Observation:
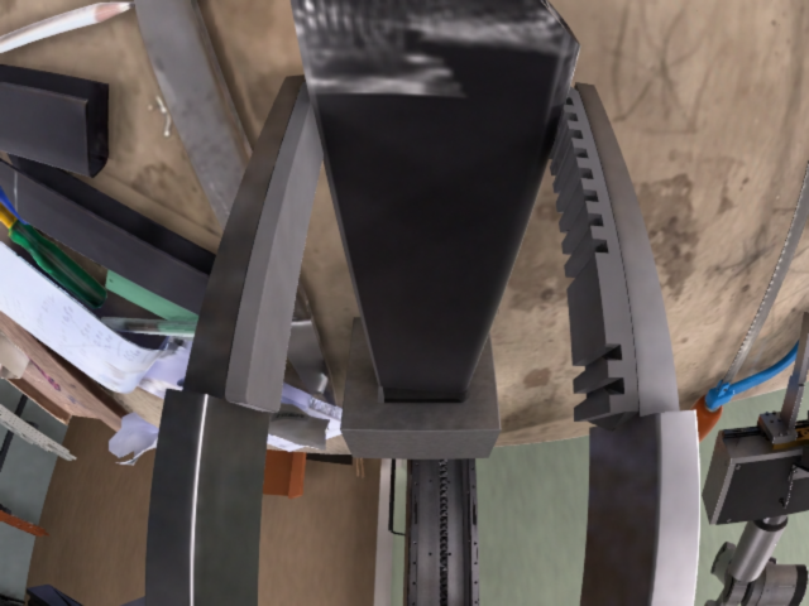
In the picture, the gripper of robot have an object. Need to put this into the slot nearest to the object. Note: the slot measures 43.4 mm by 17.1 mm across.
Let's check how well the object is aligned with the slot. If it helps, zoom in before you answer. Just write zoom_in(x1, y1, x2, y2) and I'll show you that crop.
zoom_in(180, 0, 590, 410)
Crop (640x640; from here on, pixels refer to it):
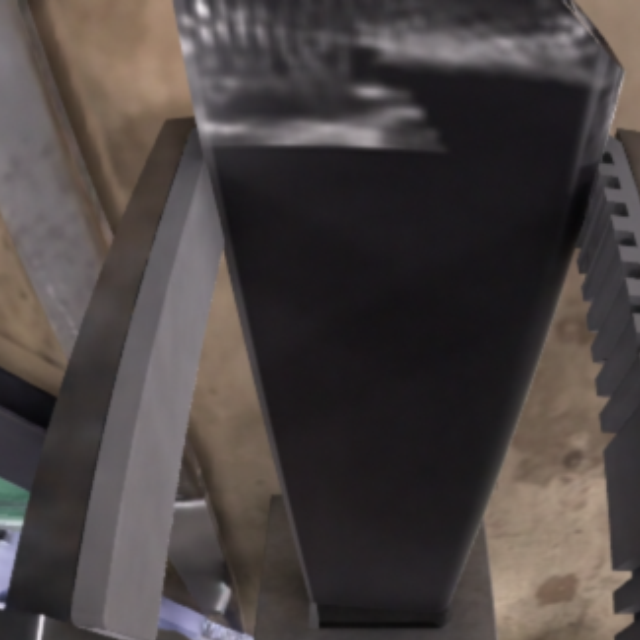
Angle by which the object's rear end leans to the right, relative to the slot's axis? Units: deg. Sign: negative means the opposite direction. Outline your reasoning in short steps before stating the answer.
Leading end at (382, 584)
50 mm back along its center line: (387, 513)
If it were straight, that would be at (382, 479)
The difference has a component of 4.5 px to the right
At about 4.23 px/mm, that's 4.5 / 4.23 = 1.1 mm
Its rear end leans asin(1.1 / 50) = 1° that way, so its leading end points to the left
Answer: 1
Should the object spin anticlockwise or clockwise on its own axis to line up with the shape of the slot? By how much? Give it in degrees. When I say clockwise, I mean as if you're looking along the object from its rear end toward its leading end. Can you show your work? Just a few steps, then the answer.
Across its leading end, its midline runs from (313, 578) to (451, 589)
Matched to the slot, that would run from (313, 583) to (451, 584)
So it's rolled about 4° clockwise
Answer: Anticlockwise, 4 deg
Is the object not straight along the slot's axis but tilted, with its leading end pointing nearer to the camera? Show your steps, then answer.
If it were straight, the object would be seen about 30° from end-on
It's seen about 19° from end-on
Its rear end leans 30 - 19 = 11° nearer to the camera, so its leading end points further from the camera
Answer: No
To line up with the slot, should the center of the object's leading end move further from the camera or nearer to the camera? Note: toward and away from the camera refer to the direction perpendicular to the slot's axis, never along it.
Nearer
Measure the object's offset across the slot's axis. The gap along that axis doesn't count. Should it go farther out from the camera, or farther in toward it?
Farther in toward the camera, 5.0 mm.
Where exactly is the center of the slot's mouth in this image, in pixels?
(381, 603)
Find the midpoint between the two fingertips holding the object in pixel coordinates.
(406, 155)
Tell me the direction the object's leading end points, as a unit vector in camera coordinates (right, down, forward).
[0.02, 0.49, 0.87]
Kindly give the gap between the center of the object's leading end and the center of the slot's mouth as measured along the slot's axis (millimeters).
3.4 mm
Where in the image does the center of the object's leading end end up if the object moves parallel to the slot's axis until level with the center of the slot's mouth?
(382, 589)
